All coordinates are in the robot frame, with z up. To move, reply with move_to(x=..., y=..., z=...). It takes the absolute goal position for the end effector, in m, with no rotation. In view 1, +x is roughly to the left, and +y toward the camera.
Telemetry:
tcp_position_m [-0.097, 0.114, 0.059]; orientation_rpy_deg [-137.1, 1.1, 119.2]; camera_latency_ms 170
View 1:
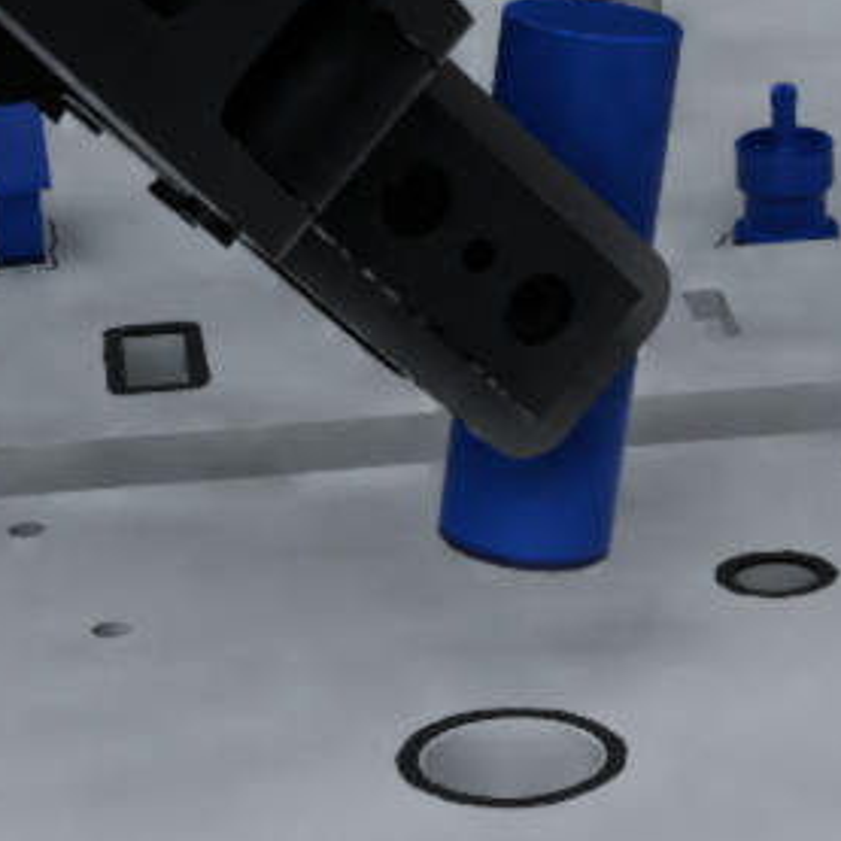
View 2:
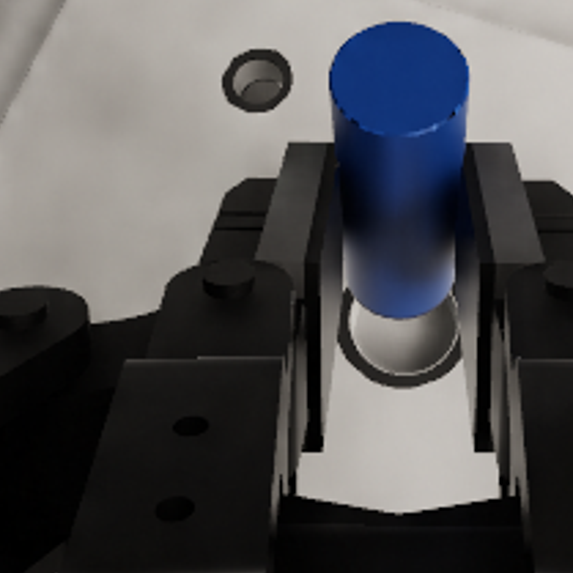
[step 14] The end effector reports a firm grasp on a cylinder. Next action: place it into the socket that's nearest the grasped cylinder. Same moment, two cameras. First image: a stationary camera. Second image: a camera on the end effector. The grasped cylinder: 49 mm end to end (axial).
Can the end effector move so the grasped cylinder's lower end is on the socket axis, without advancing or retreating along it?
move_to(x=-0.095, y=0.115, z=0.059)
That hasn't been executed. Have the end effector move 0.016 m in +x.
move_to(x=-0.081, y=0.114, z=0.059)
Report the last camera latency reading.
170 ms
